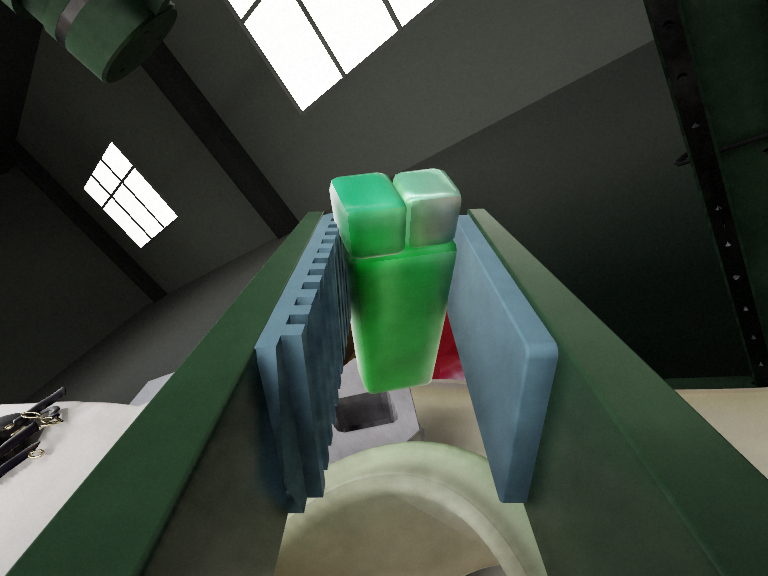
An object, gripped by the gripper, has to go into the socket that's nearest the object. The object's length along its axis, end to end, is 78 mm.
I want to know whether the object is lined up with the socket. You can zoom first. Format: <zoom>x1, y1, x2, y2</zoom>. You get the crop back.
<zoom>250, 90, 590, 430</zoom>
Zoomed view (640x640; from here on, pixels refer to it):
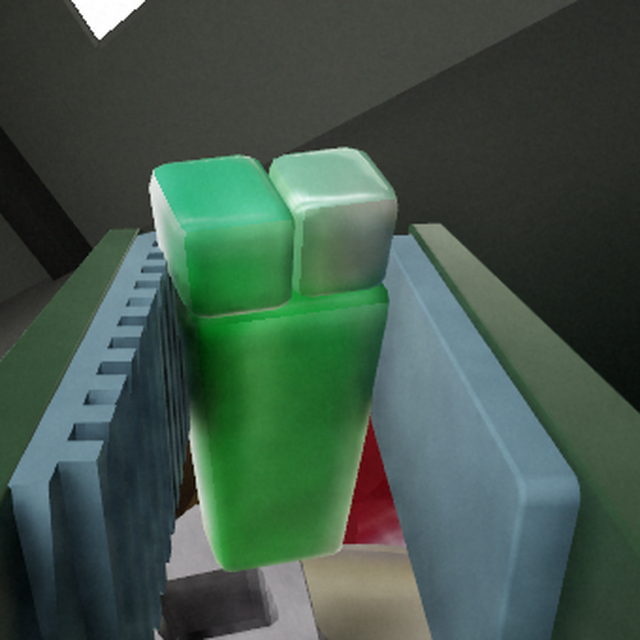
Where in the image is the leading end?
[271, 540]
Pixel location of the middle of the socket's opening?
[211, 603]
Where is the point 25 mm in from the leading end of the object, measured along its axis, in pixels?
[276, 471]
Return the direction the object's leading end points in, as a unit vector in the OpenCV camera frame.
[0.00, 0.58, 0.81]
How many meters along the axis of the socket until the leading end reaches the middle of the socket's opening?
0.028 m
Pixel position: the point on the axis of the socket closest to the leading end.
[193, 549]
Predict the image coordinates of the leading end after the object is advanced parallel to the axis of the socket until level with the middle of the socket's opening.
[278, 596]
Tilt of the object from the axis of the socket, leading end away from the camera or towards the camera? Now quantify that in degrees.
1° away
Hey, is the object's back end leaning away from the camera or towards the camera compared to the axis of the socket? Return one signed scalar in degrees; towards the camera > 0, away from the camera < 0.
1
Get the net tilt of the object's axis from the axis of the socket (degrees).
4
